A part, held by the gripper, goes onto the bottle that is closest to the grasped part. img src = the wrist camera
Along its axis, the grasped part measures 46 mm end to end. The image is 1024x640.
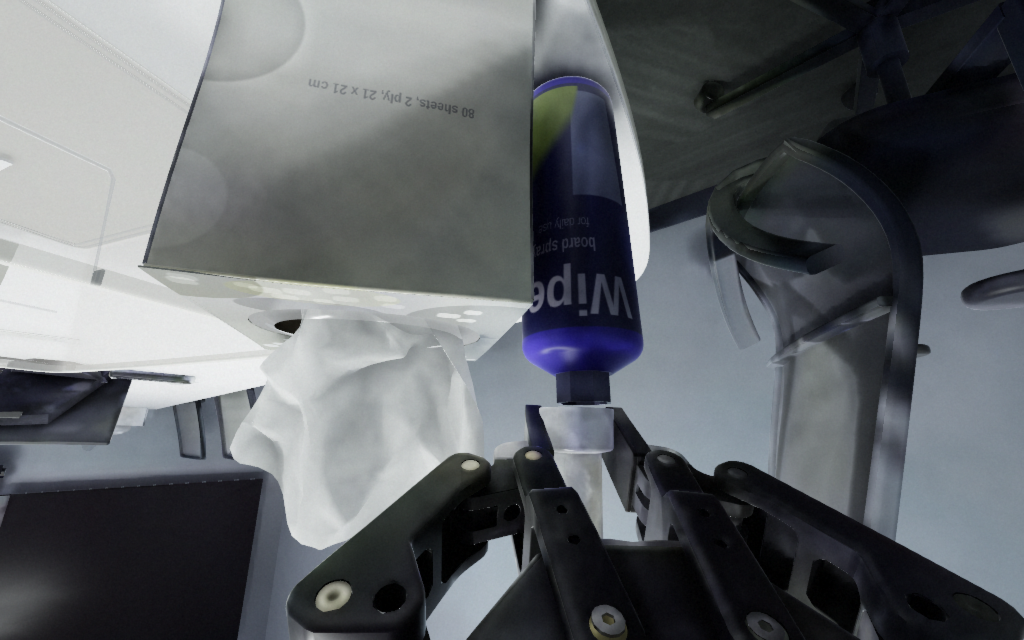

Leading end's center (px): (575, 408)
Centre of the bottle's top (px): (584, 403)
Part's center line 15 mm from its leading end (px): (576, 448)
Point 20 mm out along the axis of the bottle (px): (586, 454)
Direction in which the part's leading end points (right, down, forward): [0.02, -0.97, 0.24]
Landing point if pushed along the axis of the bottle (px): (575, 401)
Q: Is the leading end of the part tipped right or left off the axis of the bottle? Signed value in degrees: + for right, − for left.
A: 1.4
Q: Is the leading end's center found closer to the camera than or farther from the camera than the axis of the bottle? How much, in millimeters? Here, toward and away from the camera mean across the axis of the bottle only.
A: Hard to tell from this view: probably between 23 mm closer and 2 mm closer. I'd look again from closer, or from another side.
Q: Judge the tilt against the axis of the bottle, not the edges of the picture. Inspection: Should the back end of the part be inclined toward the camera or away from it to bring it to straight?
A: The back end should be inclined 1.7° toward the camera.
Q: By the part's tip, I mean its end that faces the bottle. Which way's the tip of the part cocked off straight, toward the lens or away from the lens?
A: Toward
